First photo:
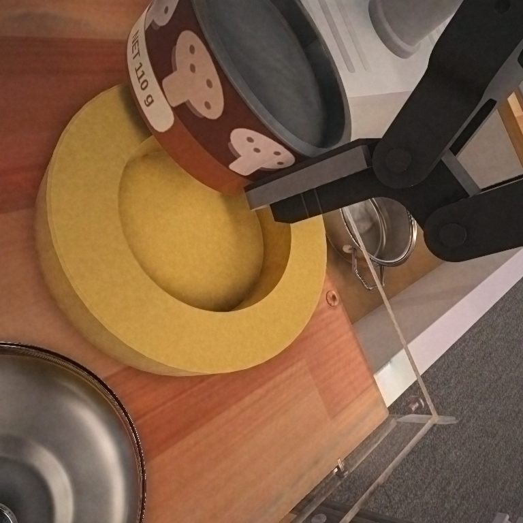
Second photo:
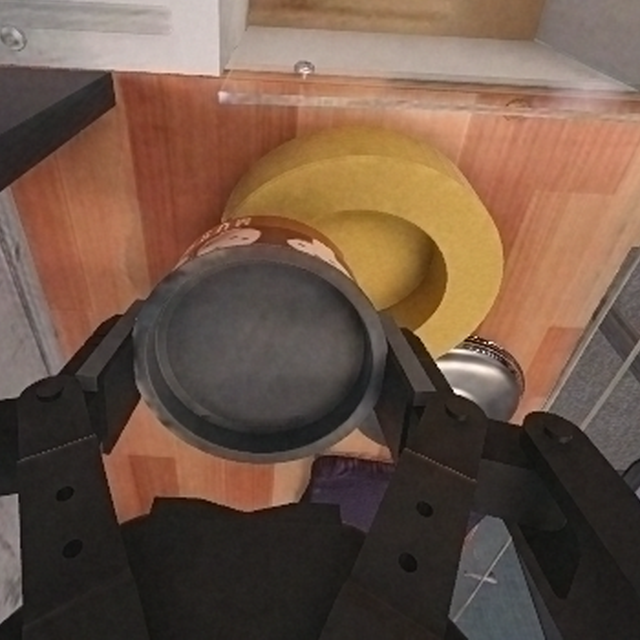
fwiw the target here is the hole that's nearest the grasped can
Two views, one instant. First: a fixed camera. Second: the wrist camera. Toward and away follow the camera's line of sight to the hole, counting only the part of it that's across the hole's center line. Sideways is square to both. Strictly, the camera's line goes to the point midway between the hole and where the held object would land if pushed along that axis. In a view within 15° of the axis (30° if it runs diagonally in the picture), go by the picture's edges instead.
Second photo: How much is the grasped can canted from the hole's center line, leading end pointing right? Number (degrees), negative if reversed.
-2
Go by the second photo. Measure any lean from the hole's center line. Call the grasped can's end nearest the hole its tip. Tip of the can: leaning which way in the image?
Left
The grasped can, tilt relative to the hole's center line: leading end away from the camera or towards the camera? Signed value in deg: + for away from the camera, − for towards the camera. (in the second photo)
14
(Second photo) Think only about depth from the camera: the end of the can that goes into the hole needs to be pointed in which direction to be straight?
Toward the camera
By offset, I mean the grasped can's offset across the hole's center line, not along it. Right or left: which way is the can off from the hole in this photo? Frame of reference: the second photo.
It's off to the left.
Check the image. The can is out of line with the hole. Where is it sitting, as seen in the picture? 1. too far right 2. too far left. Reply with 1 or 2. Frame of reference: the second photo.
2
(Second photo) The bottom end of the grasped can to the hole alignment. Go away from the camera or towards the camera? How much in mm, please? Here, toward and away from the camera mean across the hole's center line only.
7.1 mm away
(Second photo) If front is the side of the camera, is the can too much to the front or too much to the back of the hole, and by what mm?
Too much to the front, 7.1 mm.
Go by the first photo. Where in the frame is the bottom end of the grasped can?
[210, 107]
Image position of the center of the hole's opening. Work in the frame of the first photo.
[215, 215]
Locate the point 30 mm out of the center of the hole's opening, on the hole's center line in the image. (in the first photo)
[266, 180]
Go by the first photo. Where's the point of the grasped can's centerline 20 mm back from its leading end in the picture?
[256, 70]
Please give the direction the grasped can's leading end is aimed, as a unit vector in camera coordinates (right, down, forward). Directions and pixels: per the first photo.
[-0.73, 0.30, 0.61]
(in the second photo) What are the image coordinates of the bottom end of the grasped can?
[264, 303]
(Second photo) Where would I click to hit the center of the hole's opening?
[353, 287]
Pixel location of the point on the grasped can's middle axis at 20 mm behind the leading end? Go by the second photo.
[260, 339]
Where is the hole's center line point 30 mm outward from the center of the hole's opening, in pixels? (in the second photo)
[362, 354]
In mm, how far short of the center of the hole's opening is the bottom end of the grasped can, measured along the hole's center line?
15.2 mm
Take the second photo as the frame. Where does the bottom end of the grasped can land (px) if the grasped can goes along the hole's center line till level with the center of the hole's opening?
[267, 272]
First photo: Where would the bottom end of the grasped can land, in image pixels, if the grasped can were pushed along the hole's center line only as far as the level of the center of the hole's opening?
[189, 130]
